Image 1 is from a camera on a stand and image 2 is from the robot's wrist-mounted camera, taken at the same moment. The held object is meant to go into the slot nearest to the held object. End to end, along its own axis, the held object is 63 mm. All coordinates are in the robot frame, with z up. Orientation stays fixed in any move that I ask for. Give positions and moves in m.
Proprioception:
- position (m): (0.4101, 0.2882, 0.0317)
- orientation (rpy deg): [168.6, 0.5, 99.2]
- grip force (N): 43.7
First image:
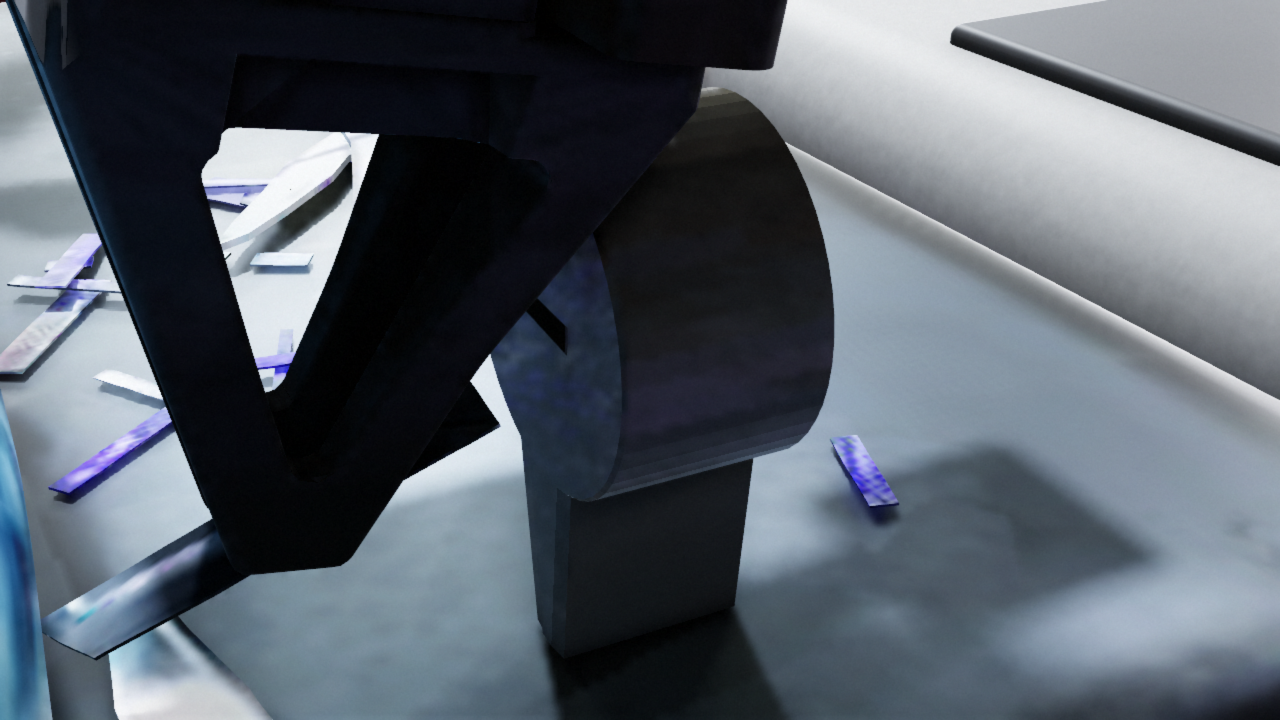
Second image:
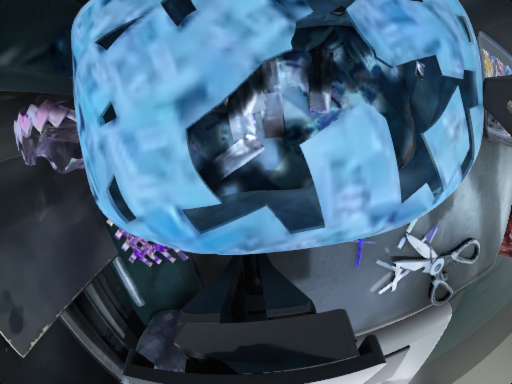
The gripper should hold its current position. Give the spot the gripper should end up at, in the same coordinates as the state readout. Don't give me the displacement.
(0.4101, 0.2882, 0.0317)
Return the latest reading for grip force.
43.7 N
